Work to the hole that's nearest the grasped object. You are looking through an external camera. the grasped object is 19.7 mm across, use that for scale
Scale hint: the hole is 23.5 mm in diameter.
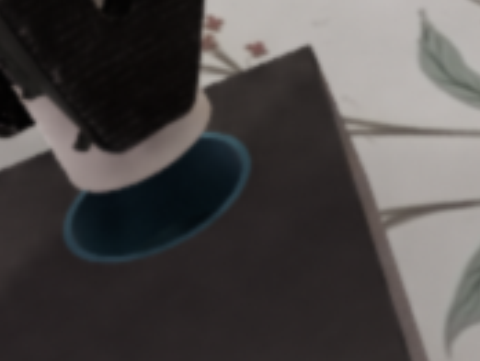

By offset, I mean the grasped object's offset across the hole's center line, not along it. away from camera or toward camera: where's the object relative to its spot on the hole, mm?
away from camera, 1 mm

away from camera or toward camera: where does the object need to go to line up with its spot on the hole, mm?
toward camera, 1 mm

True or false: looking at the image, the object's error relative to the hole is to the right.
True

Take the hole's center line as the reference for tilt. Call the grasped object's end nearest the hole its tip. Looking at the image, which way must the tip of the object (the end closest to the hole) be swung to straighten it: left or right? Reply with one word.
left

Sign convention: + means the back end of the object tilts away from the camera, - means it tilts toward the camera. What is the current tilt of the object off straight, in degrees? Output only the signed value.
+2.3

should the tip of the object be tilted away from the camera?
yes

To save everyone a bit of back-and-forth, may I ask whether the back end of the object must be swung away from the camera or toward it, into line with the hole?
Toward
